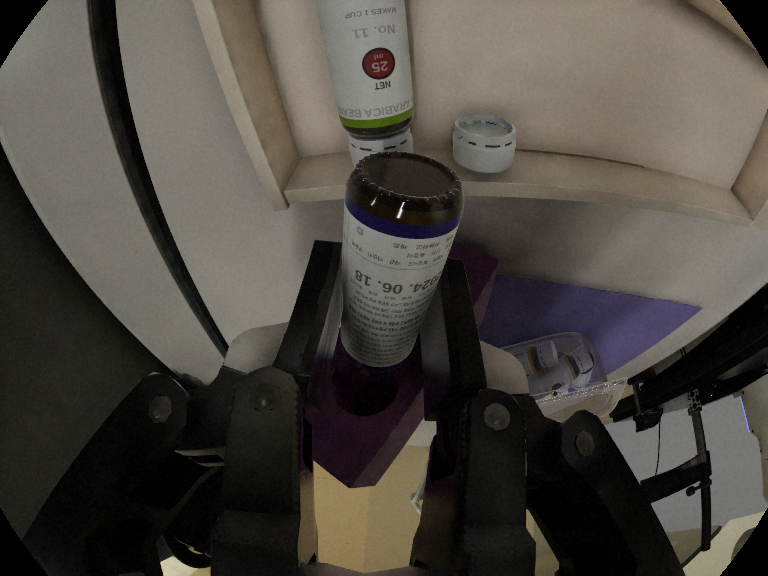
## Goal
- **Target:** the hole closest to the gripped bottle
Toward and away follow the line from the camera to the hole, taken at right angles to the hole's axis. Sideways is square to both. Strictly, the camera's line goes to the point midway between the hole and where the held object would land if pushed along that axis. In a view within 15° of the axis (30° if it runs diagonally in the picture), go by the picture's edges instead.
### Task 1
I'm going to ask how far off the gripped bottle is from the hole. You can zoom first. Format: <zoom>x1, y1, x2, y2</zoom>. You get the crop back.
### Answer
<zoom>120, 90, 510, 480</zoom>
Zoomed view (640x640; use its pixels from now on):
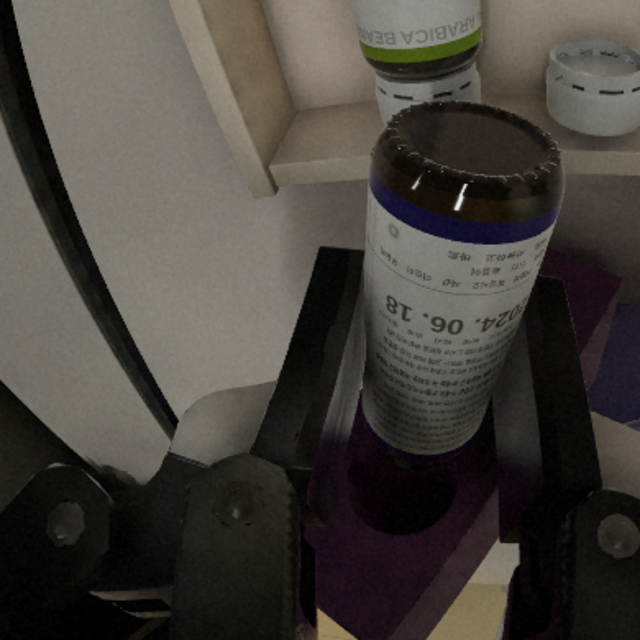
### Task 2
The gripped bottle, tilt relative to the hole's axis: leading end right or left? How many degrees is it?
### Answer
left, 15°
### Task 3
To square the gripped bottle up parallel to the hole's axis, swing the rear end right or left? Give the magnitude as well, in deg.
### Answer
left, 15°
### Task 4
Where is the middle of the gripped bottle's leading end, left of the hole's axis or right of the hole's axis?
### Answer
right
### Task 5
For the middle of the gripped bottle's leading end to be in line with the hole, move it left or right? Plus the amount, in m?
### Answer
left, 0.008 m
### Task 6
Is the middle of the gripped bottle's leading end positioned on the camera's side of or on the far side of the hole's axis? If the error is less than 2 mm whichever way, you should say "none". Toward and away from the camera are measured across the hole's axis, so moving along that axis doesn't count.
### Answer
far side
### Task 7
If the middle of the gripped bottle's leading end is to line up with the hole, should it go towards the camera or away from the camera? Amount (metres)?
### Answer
towards, 0.007 m
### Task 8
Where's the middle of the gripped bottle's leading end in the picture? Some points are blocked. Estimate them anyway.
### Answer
(417, 433)
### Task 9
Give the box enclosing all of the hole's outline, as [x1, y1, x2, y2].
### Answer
[346, 428, 457, 534]
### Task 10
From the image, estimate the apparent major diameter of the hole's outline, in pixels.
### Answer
113 px
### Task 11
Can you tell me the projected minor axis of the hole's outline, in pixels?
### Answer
104 px
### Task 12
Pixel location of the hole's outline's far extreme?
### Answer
(380, 433)
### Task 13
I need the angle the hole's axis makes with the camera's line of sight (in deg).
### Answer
21°
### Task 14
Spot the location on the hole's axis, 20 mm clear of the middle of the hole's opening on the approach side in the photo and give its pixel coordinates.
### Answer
(382, 446)
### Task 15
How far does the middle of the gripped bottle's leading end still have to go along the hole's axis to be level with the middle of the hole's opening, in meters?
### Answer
0.005 m
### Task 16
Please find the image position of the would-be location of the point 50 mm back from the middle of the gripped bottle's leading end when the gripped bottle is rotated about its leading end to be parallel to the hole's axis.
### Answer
(363, 285)
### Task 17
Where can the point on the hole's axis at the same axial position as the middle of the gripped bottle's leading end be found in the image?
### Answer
(397, 473)
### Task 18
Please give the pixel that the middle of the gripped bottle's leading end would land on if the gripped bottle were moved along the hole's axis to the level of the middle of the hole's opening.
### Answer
(420, 441)
